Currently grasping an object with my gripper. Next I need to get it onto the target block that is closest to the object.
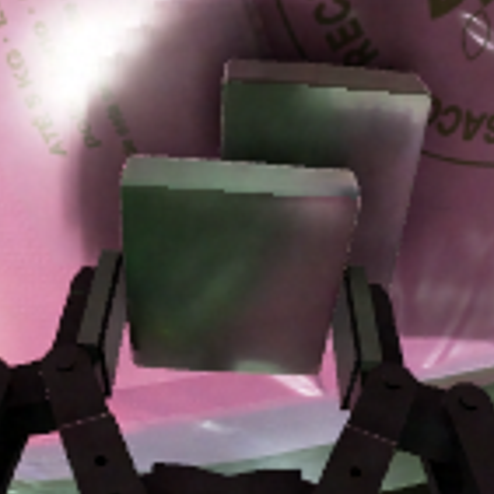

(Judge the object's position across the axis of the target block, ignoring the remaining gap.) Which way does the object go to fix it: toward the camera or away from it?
Toward the camera, 11.9 mm.
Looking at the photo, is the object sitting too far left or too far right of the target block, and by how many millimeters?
Too far left, 23.8 mm
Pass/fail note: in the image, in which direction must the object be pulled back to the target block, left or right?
Right
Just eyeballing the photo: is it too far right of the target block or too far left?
It's too far left.
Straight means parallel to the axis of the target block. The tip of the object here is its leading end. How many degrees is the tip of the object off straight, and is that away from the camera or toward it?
4°, toward the camera
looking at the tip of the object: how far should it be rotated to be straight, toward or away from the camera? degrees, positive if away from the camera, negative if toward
+4°
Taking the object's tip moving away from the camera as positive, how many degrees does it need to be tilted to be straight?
4°
